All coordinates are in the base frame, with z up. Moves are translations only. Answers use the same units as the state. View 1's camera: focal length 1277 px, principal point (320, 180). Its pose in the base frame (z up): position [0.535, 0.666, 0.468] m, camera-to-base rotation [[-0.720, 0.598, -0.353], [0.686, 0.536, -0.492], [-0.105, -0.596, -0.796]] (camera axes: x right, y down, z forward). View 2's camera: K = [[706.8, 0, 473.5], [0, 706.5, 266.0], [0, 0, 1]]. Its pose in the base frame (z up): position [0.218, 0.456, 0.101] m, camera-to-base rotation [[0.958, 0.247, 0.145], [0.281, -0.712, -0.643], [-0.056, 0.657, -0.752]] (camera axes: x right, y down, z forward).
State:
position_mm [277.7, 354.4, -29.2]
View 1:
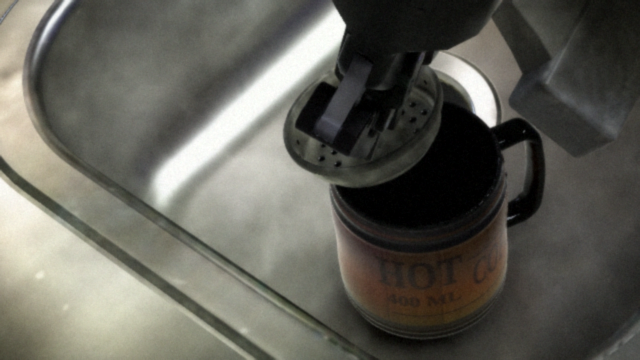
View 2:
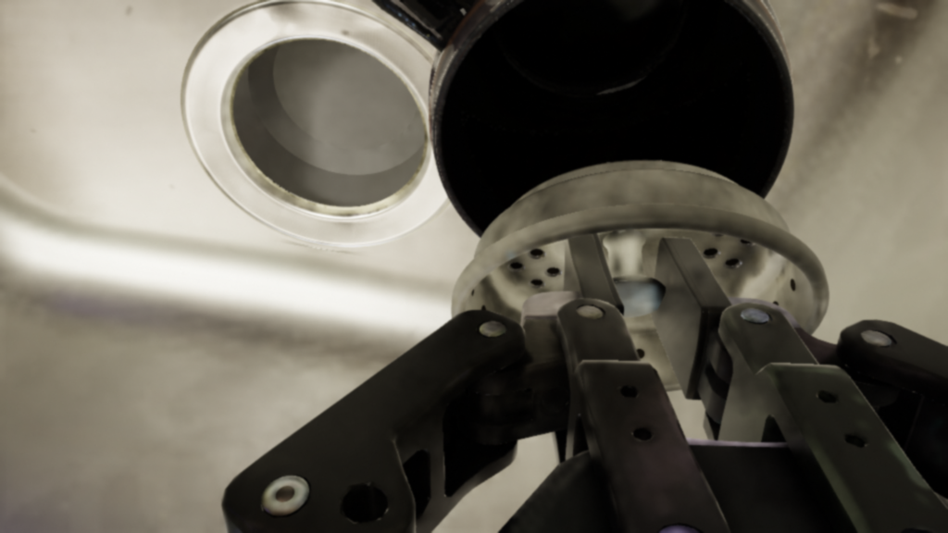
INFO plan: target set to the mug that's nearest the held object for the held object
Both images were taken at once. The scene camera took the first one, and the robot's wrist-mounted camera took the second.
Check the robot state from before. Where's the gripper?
[277.7, 354.4, -29.2]
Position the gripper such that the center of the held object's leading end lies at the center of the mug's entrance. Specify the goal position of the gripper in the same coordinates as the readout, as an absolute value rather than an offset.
[267.2, 371.5, -39.5]
